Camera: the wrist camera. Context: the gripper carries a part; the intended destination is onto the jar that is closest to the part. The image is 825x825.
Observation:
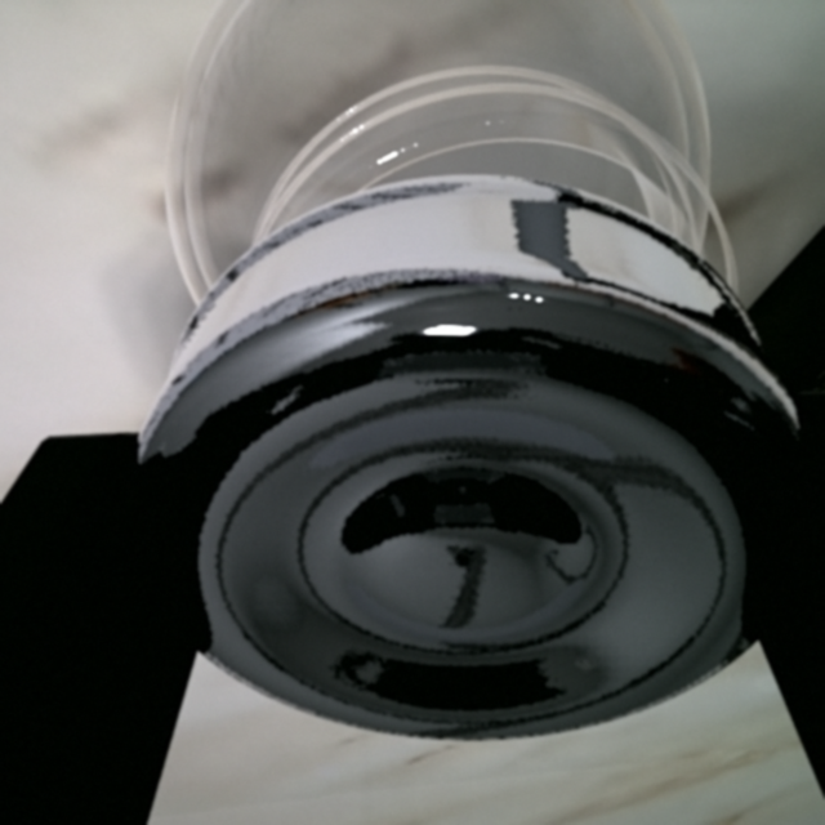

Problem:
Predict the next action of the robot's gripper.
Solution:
Tilt the part's tail end 7.5° right, pivoting on its leading end. Shift the part 5.1 mm right and 3.7 mm closer to the camera. Then guide it straight on.
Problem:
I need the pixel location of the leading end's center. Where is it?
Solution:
[460, 460]
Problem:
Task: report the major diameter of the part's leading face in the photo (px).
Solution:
596 px
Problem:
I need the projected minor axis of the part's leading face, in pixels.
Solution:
454 px
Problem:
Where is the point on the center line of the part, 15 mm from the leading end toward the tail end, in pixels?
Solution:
[464, 597]
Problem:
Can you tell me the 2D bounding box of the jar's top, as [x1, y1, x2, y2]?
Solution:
[236, 108, 740, 546]
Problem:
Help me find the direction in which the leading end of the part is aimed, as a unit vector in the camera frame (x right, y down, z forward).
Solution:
[0.04, -0.62, 0.78]
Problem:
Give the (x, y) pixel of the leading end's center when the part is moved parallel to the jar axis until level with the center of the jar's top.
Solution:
[450, 419]
